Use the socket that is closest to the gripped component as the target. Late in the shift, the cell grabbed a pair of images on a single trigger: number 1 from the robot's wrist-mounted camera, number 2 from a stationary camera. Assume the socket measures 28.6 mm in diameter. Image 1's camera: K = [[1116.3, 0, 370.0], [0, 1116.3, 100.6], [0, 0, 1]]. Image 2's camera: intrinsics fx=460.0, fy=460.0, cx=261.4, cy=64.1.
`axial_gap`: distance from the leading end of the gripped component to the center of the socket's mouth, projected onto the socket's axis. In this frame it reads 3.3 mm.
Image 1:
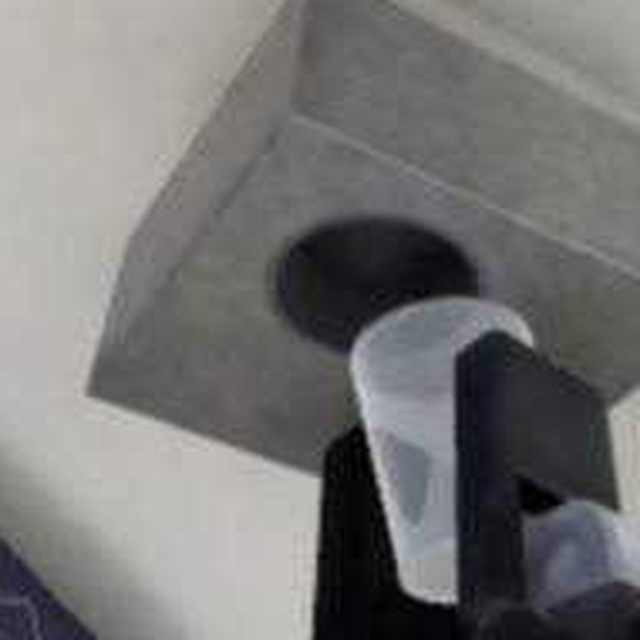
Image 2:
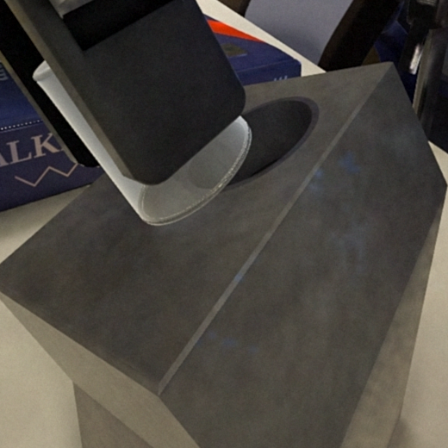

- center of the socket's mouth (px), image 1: (376, 291)
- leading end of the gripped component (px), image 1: (441, 350)
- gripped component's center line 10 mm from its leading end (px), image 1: (451, 414)
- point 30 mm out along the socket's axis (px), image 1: (368, 486)
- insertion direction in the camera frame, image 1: [0.04, -0.64, 0.77]
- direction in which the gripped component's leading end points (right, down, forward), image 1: [-0.09, -0.70, 0.71]
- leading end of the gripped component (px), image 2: (194, 167)
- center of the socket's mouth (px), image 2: (248, 140)
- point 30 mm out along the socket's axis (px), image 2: (174, 12)
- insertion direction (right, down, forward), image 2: [0.46, 0.84, 0.28]
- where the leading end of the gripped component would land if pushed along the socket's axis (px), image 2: (203, 180)
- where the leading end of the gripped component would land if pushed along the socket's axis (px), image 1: (441, 332)
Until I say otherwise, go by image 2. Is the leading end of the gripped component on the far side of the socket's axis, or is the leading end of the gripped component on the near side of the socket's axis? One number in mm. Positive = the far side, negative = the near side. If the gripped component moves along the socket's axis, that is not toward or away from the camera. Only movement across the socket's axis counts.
-4.5
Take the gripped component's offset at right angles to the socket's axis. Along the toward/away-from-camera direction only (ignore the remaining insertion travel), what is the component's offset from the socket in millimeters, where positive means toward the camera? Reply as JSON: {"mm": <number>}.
{"mm": 4.5}
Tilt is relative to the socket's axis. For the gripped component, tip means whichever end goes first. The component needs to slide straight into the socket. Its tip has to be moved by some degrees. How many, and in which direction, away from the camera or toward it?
4.5 degrees, toward the camera.
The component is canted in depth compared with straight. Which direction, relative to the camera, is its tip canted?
Away from the camera
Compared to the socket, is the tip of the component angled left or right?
Right.
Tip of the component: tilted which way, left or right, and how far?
7.6° to the right
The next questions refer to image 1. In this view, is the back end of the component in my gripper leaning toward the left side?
No
